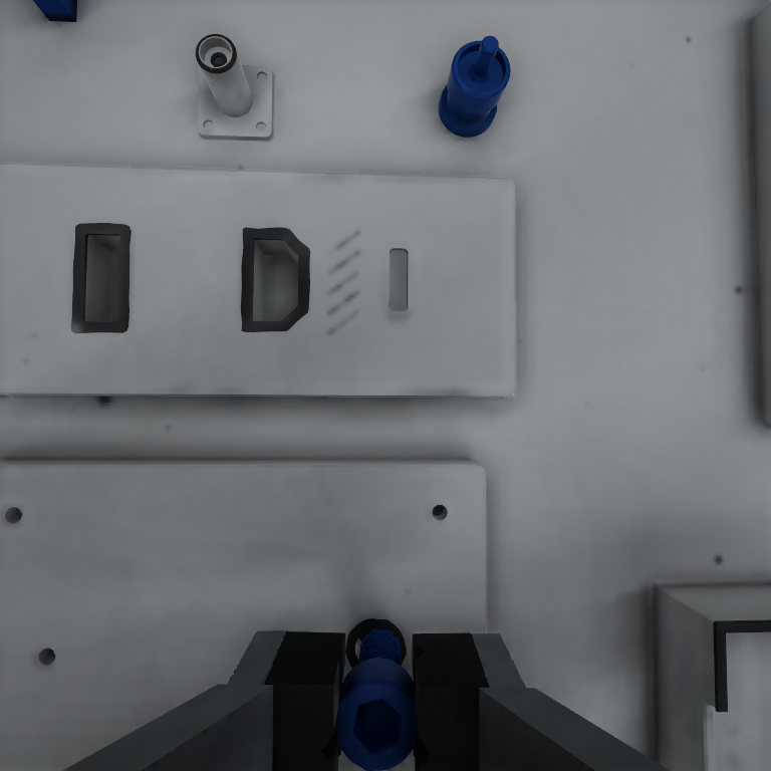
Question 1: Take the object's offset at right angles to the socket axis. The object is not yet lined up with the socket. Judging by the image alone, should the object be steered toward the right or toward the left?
Toward the left
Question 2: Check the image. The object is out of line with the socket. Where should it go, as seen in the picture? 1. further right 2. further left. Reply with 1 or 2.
2
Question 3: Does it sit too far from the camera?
No.
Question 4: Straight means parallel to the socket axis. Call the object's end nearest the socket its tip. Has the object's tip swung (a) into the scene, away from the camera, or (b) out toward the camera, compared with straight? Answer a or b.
a
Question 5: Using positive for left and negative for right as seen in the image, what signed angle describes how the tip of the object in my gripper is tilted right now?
-3°
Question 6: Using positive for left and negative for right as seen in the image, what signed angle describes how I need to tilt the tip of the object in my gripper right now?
3°
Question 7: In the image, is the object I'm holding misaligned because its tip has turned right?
Yes
